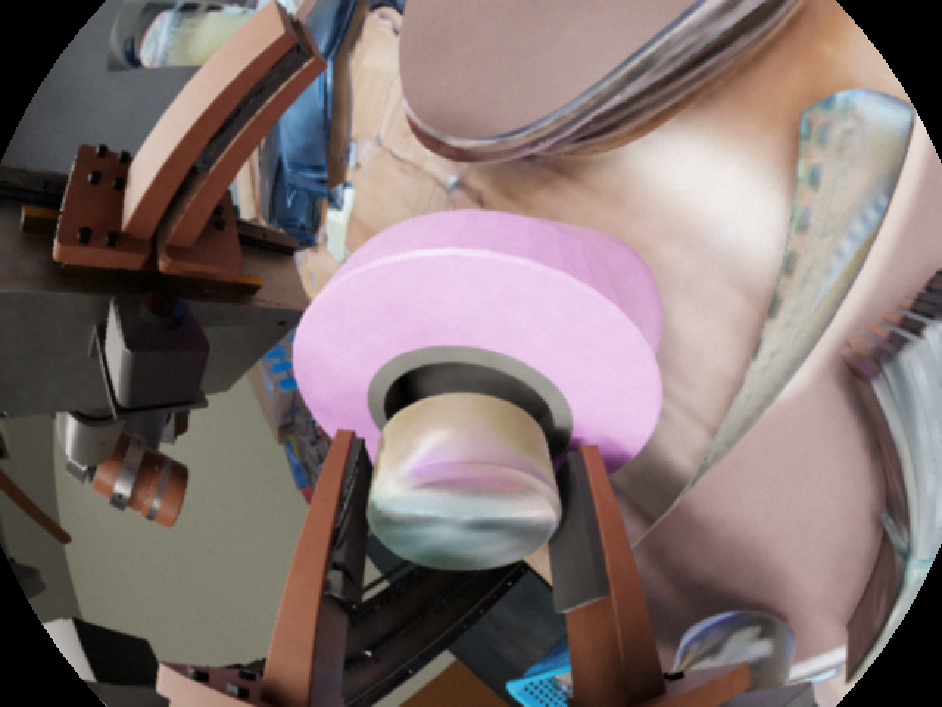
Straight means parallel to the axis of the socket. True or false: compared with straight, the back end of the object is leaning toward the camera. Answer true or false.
true
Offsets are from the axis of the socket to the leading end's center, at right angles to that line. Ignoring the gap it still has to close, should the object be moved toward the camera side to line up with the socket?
Yes
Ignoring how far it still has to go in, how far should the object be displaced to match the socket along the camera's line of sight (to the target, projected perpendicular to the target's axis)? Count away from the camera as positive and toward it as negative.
-3 mm
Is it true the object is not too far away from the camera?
No
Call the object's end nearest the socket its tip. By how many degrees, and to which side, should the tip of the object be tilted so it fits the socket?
9° to the right
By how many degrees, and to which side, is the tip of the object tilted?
9° to the left
